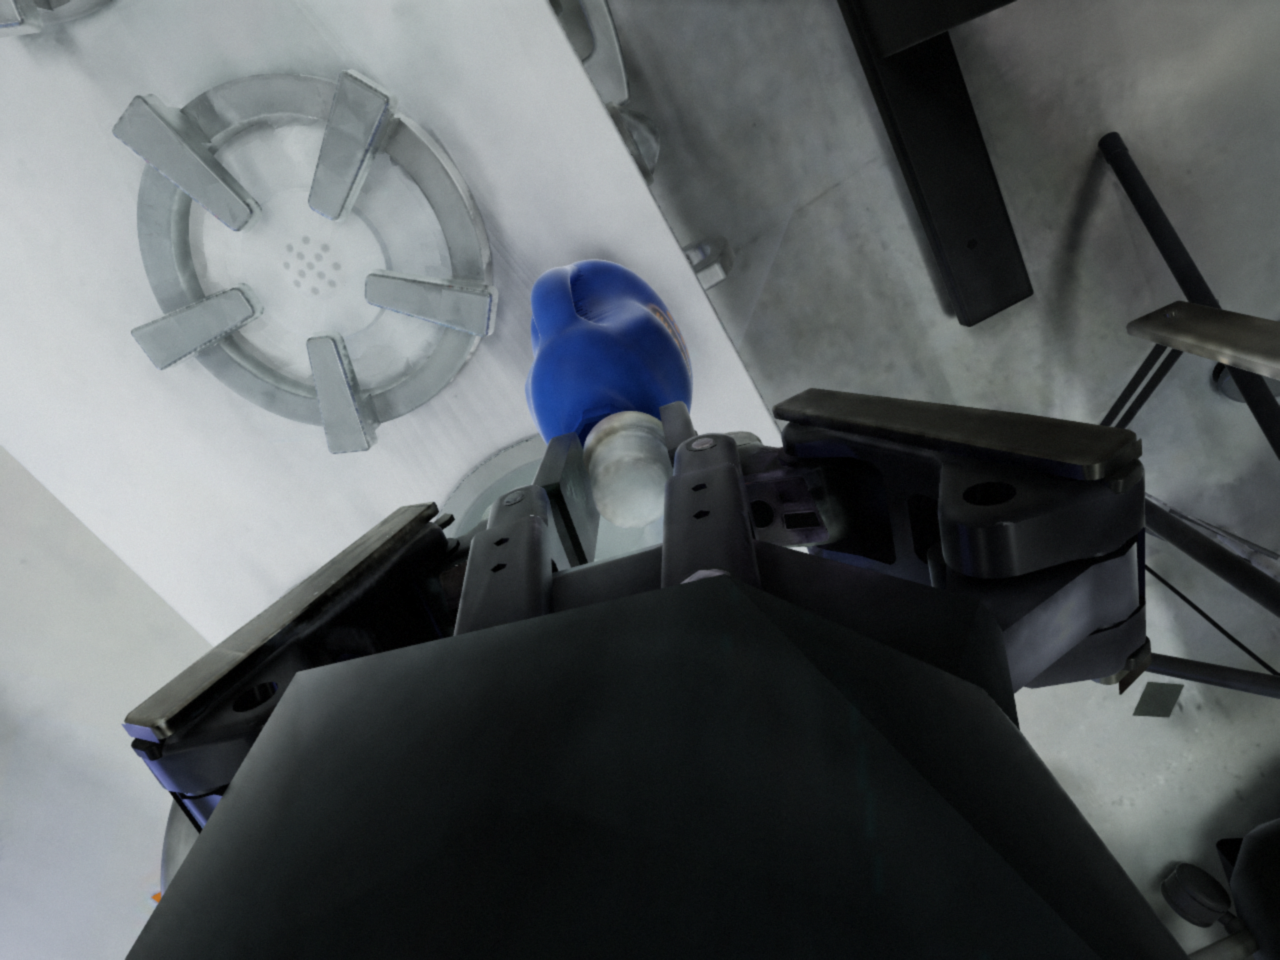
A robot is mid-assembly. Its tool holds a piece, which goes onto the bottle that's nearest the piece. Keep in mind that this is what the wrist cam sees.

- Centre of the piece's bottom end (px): [629, 453]
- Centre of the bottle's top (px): [605, 447]
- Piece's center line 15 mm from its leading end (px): [631, 478]
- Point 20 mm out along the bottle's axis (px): [601, 479]
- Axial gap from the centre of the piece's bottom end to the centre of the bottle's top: 3.5 mm
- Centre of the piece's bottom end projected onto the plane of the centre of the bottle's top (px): [630, 448]
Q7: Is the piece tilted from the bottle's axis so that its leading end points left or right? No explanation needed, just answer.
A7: Left
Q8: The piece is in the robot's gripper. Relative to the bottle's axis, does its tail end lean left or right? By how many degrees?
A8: Right, 2°
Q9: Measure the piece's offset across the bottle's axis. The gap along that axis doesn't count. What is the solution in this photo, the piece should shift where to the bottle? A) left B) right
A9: A
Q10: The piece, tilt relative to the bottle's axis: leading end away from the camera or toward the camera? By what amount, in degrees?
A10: Toward, 1°
